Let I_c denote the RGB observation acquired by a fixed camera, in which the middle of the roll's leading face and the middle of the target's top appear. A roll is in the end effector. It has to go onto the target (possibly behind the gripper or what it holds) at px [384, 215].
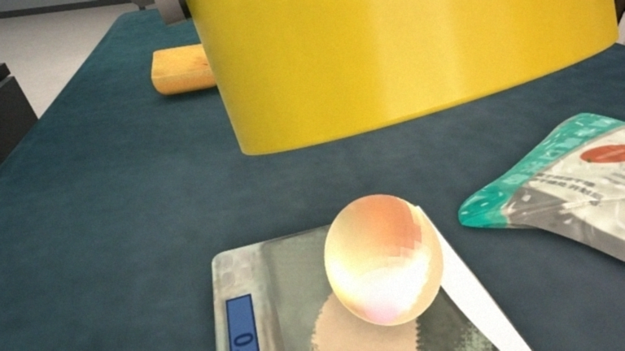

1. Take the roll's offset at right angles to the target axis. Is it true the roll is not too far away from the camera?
Yes
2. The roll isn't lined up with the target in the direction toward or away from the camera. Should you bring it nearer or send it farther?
Farther
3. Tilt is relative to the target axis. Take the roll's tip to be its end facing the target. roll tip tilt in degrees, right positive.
19.4
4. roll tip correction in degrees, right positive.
-19.4
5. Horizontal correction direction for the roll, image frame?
left
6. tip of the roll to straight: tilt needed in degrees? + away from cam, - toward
+19.9°
